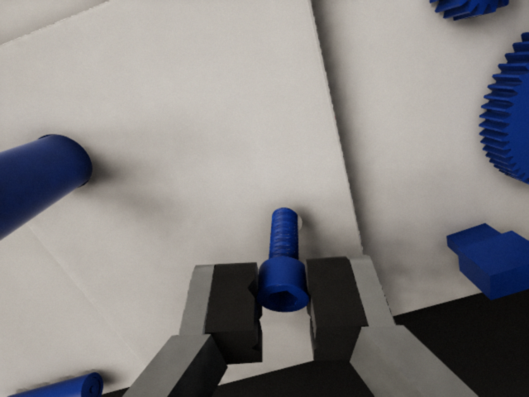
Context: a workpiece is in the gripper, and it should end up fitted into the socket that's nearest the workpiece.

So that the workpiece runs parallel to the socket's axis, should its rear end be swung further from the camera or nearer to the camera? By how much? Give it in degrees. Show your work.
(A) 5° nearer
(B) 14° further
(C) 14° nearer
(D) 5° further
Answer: If it were straight, the workpiece would be seen about 30° from end-on
It's seen about 44° from end-on
Its rear end leans 44 - 30 = 14° further from the camera, so its leading end points nearer to the camera
Answer: C
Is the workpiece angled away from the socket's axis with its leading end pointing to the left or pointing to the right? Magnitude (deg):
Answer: Right, 11°
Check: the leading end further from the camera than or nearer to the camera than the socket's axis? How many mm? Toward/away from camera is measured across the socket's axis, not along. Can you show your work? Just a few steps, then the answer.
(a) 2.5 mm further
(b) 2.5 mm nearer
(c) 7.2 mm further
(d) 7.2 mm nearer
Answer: Leading end at (284, 216), socket at (288, 223)
Gap along the axis ≈ 6.8 mm
Pushed straight in, it lands at (282, 206)
Its miss has a component of 18.3 px nearer to the camera
Scale that way ≈ 2.55 px/mm
Offset = 18.3 / 2.55 = 7.2 mm
Answer: d
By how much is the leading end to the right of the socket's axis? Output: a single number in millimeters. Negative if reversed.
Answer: -0.7
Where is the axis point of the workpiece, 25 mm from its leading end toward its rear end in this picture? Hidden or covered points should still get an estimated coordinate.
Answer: (282, 287)
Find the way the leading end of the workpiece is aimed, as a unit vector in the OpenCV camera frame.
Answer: [0.07, -0.65, 0.76]
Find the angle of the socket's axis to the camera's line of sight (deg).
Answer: 31°
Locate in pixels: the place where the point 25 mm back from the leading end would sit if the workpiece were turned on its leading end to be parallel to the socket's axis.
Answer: (297, 268)
